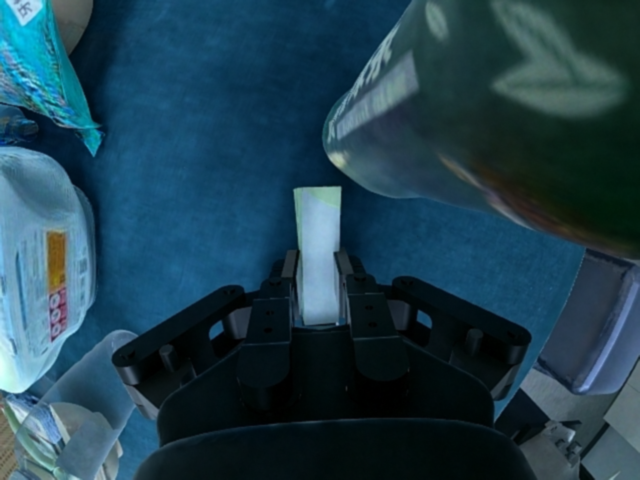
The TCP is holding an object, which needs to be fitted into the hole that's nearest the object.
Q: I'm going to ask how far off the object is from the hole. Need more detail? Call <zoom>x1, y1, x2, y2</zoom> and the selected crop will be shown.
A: <zoom>240, 190, 400, 350</zoom>
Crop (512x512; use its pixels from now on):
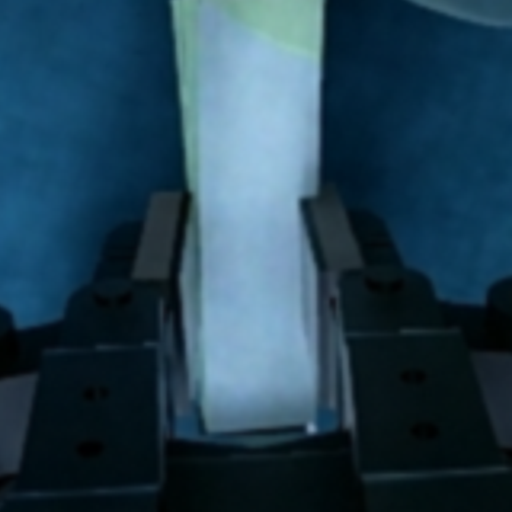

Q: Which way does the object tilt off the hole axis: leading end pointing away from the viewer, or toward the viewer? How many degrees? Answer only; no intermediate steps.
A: 1° toward

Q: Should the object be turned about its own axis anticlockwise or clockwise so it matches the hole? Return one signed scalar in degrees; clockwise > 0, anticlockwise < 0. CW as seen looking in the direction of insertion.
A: 5

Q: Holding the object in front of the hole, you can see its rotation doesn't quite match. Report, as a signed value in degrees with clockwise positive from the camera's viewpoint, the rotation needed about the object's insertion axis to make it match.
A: +5 degrees

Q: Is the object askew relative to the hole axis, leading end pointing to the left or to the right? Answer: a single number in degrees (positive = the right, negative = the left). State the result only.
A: 1

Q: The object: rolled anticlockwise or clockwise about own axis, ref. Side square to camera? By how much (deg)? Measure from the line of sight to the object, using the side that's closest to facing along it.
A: 8° anticlockwise

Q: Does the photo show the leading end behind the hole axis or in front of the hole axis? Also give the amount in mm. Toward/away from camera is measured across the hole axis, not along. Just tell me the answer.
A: 7 mm in front

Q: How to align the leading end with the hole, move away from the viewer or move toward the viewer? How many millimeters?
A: 7 mm away

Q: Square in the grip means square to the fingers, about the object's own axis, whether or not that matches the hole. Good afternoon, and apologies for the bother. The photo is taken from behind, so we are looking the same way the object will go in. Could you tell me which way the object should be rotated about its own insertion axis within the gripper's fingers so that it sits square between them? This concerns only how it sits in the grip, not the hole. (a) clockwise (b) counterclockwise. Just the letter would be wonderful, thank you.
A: a

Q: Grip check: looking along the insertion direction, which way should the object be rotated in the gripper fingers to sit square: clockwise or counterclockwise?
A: Clockwise
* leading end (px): (257, 418)
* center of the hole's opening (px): (255, 418)
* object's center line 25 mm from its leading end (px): (255, 288)
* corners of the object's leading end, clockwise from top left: (201, 410), (305, 402), (316, 426), (206, 435)
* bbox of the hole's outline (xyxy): [196, 402, 316, 436]
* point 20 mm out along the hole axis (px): (254, 321)
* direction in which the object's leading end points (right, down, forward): [0.01, 0.98, 0.20]
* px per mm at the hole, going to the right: 5.3
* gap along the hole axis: 4 mm
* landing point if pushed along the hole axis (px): (257, 437)
